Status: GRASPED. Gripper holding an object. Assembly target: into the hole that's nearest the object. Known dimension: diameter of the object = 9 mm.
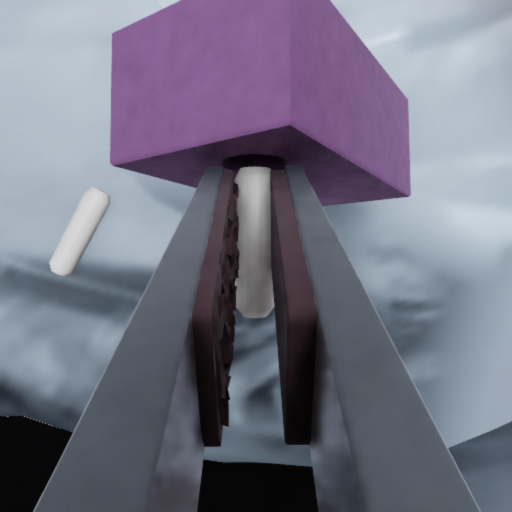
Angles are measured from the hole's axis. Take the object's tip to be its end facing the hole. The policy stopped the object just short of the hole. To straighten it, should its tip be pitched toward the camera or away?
Its tip should be pitched away from the camera.

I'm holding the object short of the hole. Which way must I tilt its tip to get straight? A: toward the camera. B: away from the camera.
B

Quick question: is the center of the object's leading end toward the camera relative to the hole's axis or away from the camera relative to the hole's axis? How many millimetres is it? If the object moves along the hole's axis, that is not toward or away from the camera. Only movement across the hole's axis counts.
0.0 mm

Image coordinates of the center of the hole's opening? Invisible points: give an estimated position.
(254, 164)

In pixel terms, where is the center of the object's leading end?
(255, 166)

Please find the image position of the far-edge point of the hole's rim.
(254, 172)

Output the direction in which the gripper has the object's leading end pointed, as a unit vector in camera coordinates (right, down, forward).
[0.00, -1.00, -0.05]

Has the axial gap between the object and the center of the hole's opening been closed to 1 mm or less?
Yes

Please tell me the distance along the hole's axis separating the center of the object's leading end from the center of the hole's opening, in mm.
0.6 mm

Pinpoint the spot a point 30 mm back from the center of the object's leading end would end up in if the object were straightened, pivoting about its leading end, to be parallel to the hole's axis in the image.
(255, 305)

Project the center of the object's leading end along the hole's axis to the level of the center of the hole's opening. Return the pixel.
(255, 164)
